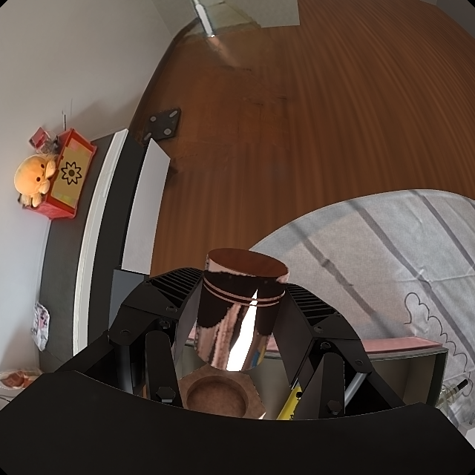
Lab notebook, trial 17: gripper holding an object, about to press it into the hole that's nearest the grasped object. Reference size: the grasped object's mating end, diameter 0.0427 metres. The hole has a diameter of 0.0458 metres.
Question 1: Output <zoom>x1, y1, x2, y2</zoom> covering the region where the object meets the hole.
<zoom>90, 210, 340, 460</zoom>
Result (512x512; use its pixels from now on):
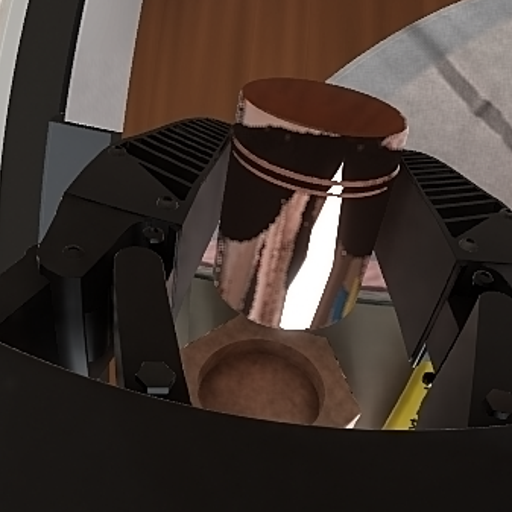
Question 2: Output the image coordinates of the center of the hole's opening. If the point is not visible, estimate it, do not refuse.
(261, 387)
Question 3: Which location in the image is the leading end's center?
(285, 282)
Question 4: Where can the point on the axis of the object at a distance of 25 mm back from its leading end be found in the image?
(301, 212)
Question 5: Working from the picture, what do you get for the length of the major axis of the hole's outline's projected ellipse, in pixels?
129
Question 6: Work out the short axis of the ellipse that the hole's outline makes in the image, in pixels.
102
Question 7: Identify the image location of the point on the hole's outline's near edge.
(250, 441)
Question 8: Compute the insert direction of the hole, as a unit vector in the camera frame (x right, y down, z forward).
[-0.15, 0.93, 0.33]
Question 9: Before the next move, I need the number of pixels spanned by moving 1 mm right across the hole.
2.8
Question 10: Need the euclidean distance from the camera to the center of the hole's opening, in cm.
18.1 cm
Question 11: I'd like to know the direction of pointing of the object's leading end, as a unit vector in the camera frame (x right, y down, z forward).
[-0.19, 0.96, 0.19]
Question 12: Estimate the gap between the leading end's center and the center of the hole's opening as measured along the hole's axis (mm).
53
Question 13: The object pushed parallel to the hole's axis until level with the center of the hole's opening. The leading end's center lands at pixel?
(266, 372)
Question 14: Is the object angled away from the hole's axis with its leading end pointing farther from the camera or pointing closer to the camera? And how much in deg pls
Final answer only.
9° closer
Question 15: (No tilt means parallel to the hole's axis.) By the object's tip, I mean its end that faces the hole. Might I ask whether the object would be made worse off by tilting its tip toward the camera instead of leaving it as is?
Yes
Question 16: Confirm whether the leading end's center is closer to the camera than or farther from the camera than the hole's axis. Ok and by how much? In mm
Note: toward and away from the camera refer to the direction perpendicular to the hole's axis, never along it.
7 mm farther
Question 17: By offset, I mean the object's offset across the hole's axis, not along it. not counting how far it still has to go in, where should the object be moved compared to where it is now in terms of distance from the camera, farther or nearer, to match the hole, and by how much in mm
nearer, 7 mm
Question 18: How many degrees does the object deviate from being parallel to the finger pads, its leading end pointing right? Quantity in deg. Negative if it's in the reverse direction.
-1
